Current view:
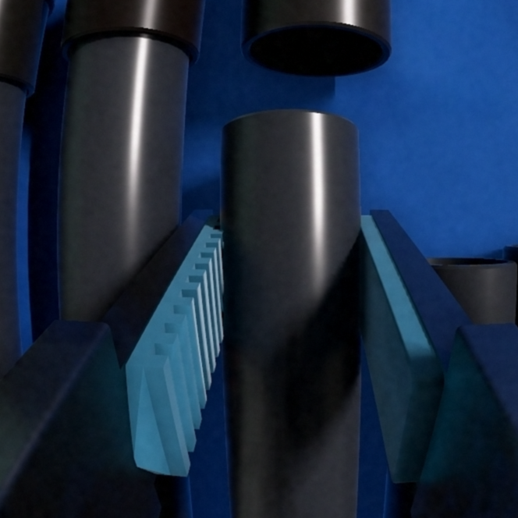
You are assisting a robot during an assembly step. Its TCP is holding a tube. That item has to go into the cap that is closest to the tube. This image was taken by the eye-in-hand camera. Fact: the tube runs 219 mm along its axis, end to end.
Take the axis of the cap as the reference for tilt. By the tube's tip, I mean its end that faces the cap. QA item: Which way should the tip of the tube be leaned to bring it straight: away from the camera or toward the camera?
The tip should be leaned 4° toward the camera.
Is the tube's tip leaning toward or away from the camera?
It's leaning away from the camera.
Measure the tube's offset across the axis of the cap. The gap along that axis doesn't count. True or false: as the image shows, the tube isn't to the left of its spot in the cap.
False
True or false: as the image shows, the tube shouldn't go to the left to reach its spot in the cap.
True
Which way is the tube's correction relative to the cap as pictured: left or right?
Right
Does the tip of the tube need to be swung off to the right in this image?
Yes.
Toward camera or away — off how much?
1.9 mm toward the camera.
